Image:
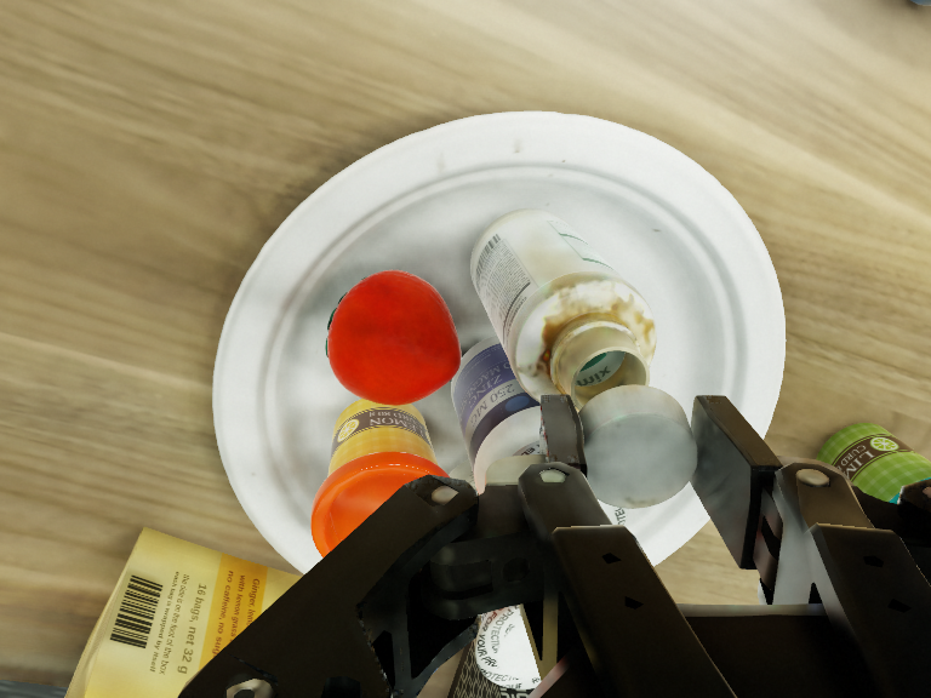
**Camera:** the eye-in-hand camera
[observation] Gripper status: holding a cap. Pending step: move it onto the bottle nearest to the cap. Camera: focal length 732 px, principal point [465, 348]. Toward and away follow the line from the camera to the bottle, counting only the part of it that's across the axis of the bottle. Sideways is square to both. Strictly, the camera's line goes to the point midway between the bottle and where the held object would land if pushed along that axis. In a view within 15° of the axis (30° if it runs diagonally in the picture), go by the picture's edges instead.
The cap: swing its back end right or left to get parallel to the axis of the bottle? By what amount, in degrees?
9 deg right
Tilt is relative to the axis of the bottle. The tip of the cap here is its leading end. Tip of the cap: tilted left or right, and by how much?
Right by 9°
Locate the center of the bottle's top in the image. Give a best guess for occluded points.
[610, 384]
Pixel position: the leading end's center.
[628, 433]
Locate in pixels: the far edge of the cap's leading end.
[654, 472]
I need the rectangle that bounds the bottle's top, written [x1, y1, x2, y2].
[570, 347, 650, 419]
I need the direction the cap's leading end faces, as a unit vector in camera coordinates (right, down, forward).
[0.01, -0.49, 0.87]
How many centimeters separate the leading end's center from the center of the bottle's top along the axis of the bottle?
2.08 cm
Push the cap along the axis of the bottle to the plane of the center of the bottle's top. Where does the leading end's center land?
[600, 388]
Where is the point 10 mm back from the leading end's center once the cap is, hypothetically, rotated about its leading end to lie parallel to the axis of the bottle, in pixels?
[644, 458]
